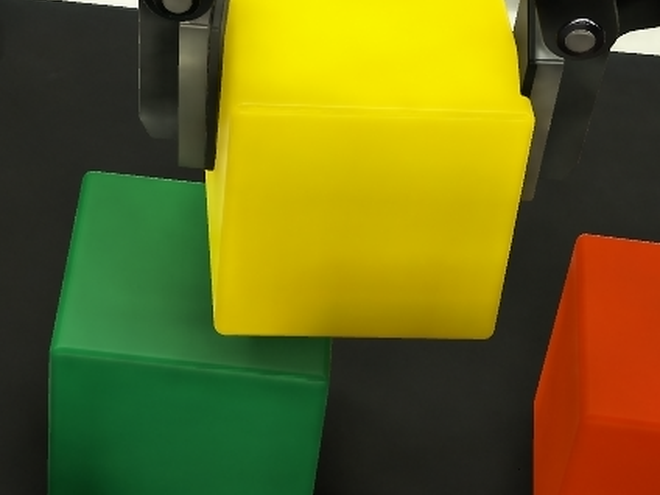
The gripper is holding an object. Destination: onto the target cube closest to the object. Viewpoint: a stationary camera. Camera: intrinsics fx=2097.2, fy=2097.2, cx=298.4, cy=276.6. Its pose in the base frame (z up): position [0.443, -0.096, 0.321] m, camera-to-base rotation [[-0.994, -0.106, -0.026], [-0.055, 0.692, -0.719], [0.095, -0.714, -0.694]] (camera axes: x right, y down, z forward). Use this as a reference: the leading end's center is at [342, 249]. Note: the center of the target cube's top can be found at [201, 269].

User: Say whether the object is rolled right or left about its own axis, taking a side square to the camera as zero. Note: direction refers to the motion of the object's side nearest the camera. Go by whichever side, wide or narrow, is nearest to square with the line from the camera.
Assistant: right
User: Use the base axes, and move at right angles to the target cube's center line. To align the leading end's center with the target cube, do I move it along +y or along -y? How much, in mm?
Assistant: +y, 4.6 mm
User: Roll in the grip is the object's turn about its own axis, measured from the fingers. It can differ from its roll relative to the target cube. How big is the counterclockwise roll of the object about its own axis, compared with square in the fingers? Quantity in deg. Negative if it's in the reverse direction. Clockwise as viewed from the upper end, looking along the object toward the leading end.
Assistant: 7
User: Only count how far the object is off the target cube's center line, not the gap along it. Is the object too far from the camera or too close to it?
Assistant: Too far from the camera, by 5.0 mm.
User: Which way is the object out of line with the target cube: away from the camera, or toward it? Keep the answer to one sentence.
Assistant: It is out of line away from the camera.
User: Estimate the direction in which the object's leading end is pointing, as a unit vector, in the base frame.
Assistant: [-0.01, 0.05, -1.00]
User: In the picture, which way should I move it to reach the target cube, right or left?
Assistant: left
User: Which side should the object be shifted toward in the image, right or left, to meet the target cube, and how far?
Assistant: Left, 25.4 mm
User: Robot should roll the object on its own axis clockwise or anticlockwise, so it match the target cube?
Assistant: clockwise
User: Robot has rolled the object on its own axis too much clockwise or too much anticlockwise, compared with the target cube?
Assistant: anticlockwise
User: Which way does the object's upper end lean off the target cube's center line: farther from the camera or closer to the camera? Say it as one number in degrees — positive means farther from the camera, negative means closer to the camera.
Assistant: 3
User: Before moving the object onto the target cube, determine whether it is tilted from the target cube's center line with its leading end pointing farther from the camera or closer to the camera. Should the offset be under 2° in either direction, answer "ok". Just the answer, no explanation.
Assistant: closer
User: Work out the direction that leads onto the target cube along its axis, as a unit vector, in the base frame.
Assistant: [0.00, 0.00, -1.00]
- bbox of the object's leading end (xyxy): [204, 163, 493, 343]
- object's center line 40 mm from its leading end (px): [365, 72]
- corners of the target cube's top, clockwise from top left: [84, 166], [341, 193], [329, 382], [47, 352]
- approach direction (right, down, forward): [-0.09, 0.71, 0.69]
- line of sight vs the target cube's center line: 46°
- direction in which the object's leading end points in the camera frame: [-0.08, 0.75, 0.66]
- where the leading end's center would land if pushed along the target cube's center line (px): [340, 266]
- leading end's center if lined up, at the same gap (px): [202, 252]
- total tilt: 3°
